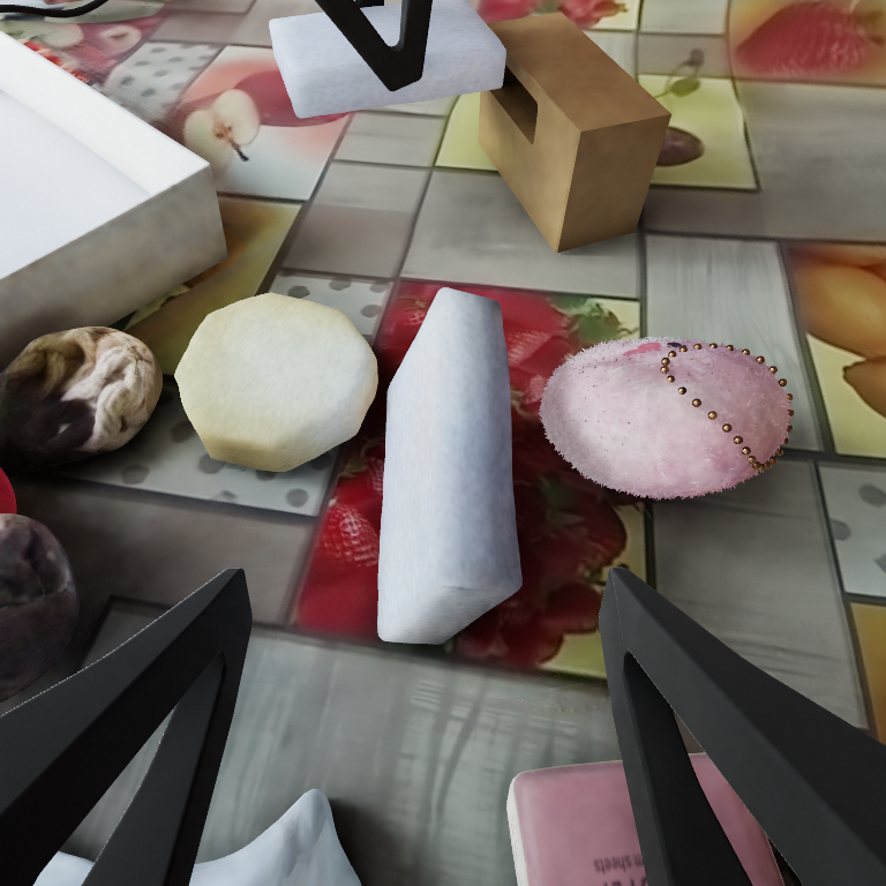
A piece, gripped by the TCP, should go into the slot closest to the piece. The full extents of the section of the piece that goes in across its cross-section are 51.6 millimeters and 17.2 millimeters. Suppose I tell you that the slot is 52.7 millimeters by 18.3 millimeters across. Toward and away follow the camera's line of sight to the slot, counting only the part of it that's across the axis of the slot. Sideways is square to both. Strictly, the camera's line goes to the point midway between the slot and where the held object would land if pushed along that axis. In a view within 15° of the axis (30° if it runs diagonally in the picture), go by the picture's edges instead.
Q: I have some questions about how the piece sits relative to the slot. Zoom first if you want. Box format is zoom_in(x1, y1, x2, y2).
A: zoom_in(220, 0, 650, 430)
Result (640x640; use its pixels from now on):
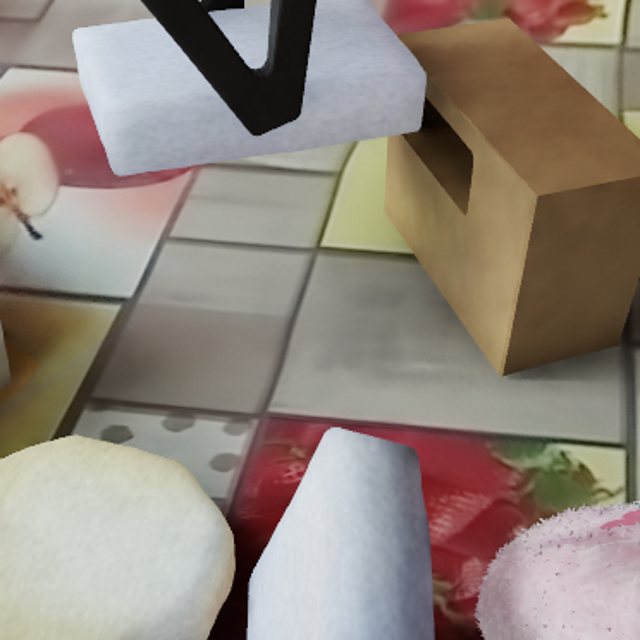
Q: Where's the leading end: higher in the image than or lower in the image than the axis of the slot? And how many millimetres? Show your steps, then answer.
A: Leading end at (394, 60), slot at (434, 142)
Gap along the axis ≈ 6.3 mm
Pushed straight in, it lands at (414, 57)
Its miss has a component of 87.5 px up in the image
Scale that way ≈ 3.92 px/mm
Offset = 87.5 / 3.92 = 22.3 mm
So: higher, 22.3 mm
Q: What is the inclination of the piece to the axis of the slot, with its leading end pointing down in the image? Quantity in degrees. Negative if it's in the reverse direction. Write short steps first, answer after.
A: Leading end at (394, 60)
50 mm back along its center line: (230, 82)
If it were straight, that would be at (230, 86)
The difference has a component of 4.3 px up in the image
At about 4.19 px/mm, that's 4.3 / 4.19 = 1.0 mm
Its tail end leans asin(1.0 / 50) = 1° that way, so its leading end points down in the image
So: 1
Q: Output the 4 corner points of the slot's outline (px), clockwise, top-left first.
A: (403, 71), (475, 153), (466, 217), (399, 133)
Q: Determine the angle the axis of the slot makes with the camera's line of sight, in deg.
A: 67°
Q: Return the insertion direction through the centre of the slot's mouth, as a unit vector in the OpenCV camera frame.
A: [0.94, -0.27, 0.19]
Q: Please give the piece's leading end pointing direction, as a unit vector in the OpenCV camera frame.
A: [0.94, -0.26, 0.20]
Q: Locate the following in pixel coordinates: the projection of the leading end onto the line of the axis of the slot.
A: (414, 146)
